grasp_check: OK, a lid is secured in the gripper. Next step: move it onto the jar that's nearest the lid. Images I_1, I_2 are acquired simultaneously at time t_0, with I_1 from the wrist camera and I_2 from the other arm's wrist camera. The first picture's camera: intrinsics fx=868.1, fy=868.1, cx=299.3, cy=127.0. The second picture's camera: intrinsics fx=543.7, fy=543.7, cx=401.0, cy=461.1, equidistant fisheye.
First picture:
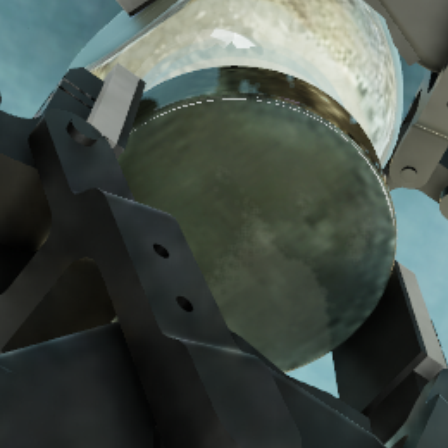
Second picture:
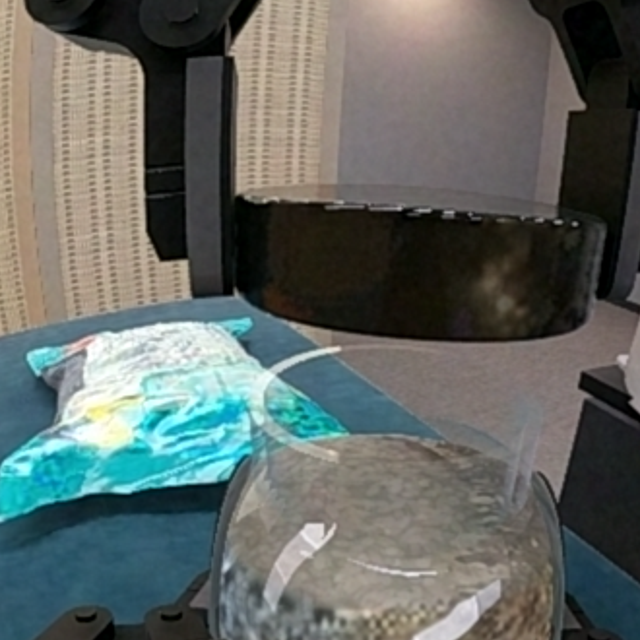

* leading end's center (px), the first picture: (236, 208)
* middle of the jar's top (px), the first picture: (235, 176)
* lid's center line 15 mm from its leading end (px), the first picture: (235, 242)
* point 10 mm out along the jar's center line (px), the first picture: (235, 194)
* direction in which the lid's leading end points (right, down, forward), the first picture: [-0.06, -0.37, 0.93]
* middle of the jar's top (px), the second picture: (396, 392)
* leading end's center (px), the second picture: (415, 286)
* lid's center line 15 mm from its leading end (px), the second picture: (421, 206)
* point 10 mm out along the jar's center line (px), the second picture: (399, 346)
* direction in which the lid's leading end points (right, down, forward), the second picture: [-0.06, 0.85, 0.52]
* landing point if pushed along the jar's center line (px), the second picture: (406, 397)
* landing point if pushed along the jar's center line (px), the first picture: (236, 165)
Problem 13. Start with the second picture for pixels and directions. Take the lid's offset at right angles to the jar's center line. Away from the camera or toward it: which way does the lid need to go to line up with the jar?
away
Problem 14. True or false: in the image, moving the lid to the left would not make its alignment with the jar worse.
True
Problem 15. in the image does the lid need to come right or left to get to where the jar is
left
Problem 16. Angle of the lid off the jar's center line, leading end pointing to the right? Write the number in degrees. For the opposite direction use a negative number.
0
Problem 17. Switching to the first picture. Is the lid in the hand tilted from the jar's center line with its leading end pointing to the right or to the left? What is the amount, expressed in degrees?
0°
